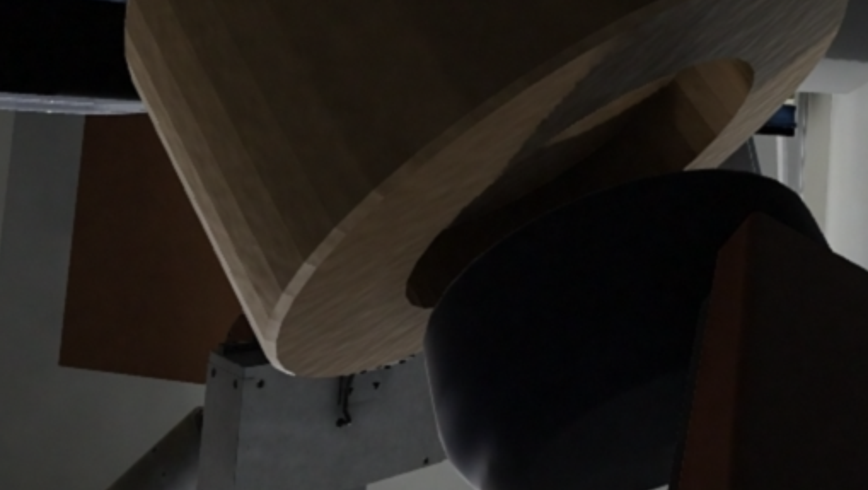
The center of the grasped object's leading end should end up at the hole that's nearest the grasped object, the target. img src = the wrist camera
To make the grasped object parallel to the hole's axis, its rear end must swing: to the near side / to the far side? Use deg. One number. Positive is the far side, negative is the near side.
+19

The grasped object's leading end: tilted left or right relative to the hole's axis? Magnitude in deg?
Right, 12°
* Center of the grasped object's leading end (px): (624, 292)
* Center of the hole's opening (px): (590, 189)
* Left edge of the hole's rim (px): (416, 307)
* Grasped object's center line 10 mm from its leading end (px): (665, 404)
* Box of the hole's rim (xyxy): [406, 58, 754, 308]
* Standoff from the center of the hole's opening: 8.9 mm
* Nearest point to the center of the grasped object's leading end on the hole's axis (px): (648, 275)
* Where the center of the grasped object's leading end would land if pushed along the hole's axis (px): (568, 206)
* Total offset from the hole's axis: 2.5 mm
